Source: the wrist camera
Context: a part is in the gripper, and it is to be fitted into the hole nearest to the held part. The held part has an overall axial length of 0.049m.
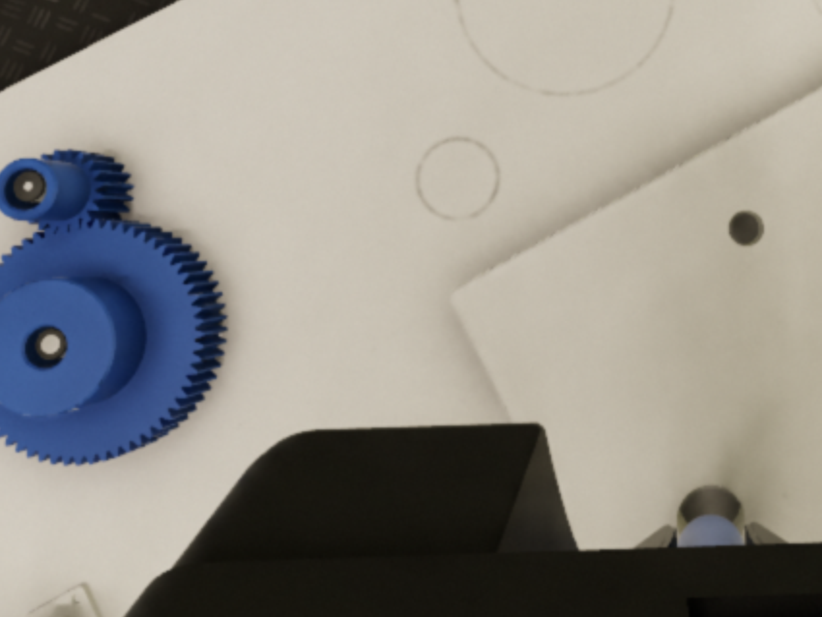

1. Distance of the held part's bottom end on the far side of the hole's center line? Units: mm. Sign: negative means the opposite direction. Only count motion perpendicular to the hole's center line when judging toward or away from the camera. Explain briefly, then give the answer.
Leading end at (710, 551), hole at (710, 520)
Gap along the axis ≈ 9.0 mm
Pushed straight in, it lands at (710, 535)
Its miss has a component of 14.8 px farther from the camera
Scale that way ≈ 4.19 px/mm
Offset = 14.8 / 4.19 = 3.5 mm
Answer: 3.5
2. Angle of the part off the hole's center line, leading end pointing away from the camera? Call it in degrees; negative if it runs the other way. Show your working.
Leading end at (710, 551)
10 mm back along its center line: (710, 559)
If it were straight, that would be at (712, 571)
The difference has a component of 11.7 px closer to the camera
At about 4.71 px/mm, that's 11.7 / 4.71 = 2.5 mm
Its back end leans asin(2.5 / 10) = 14° that way, so its leading end points farther from the camera
Answer: 14
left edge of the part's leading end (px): (676, 553)
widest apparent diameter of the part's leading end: 77 px
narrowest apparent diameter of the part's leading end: 68 px
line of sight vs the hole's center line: 21°
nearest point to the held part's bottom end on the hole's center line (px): (711, 535)
